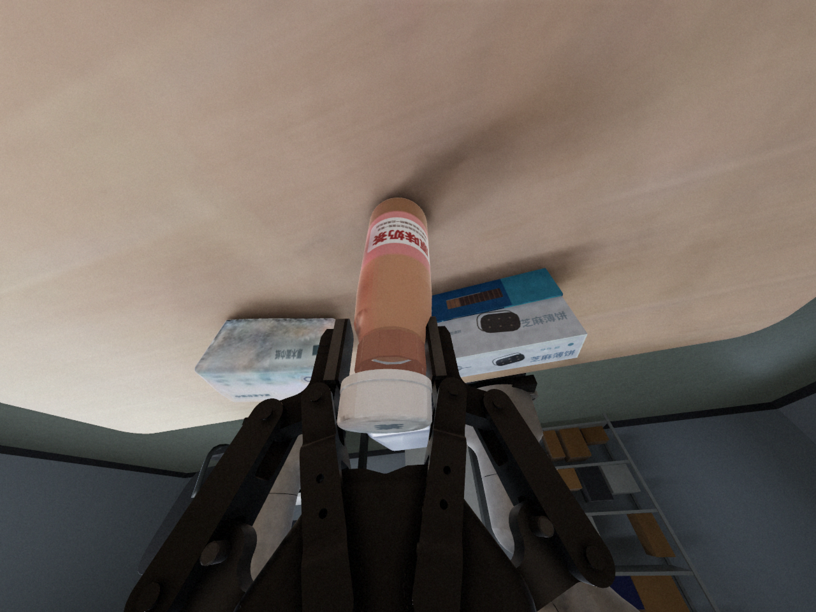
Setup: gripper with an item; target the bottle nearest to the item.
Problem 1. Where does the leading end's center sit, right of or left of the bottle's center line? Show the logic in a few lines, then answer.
Leading end at [387, 385], bottle at [391, 374]
Gap along the axis ≈ 6.6 mm
Pushed straight on, it lands at [387, 371]
Its miss has a component of 3.7 px left
Scale that way ≈ 2.08 px/mm
Offset = 3.7 / 2.08 = 1.8 mm
Answer: left

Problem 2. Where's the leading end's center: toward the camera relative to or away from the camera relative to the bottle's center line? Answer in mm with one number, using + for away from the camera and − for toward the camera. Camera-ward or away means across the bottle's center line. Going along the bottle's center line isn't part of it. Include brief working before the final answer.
Leading end at [387, 385], bottle at [391, 374]
Gap along the axis ≈ 6.6 mm
Pushed straight on, it lands at [387, 371]
Its miss has a component of 2.6 px toward the camera
Scale that way ≈ 0.99 px/mm
Offset = 2.6 / 0.99 = 2.6 mm
Answer: -2.6

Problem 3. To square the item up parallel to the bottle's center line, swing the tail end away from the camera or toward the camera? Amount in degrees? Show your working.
If it were straight, the item would be seen about 65° from end-on
It's seen about 73° from end-on
Its tail end leans 73 - 65 = 8° away from the camera, so its leading end points toward the camera
Answer: toward, 8 degrees

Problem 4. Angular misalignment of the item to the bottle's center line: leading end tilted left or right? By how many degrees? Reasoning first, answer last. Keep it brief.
Leading end at [387, 385]
10 mm back along its center line: [386, 408]
If it were straight, that would be at [386, 407]
The difference has a component of 0.0 px right
At about 2.32 px/mm, that's 0.0 / 2.32 = 0.0 mm
Its tail end leans asin(0.0 / 10) = 0° that way
Answer: 0 degrees
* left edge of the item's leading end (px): [341, 385]
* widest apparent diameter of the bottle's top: 72 px
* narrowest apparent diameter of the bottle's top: 34 px
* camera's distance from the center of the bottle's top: 12.1 cm
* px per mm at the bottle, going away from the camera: 1.0
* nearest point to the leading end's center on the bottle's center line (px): [390, 387]
